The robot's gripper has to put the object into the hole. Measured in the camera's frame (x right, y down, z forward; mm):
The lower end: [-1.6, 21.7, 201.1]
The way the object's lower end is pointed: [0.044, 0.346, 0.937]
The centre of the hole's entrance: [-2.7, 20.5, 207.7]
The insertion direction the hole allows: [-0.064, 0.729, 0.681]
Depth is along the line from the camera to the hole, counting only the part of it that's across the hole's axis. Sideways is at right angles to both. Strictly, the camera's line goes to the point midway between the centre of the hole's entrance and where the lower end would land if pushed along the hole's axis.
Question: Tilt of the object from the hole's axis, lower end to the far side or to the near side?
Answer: Far side
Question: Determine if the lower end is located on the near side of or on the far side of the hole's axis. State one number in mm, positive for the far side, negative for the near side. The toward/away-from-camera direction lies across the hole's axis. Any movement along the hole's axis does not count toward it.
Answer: -5.6
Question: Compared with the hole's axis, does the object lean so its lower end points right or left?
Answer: Right
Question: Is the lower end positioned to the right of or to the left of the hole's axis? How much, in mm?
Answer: 1.1 mm right
